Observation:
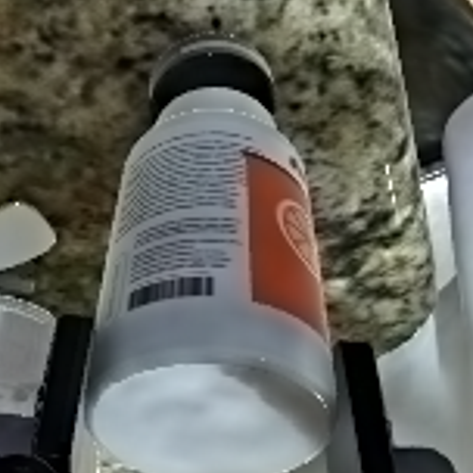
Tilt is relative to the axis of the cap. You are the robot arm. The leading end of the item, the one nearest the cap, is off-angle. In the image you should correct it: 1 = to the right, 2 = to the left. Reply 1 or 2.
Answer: 2
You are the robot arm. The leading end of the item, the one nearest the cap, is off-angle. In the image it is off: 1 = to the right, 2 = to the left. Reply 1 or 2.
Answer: 1
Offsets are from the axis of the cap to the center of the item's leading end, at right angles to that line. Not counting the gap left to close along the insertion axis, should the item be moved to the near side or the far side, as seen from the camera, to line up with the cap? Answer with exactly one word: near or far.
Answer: near
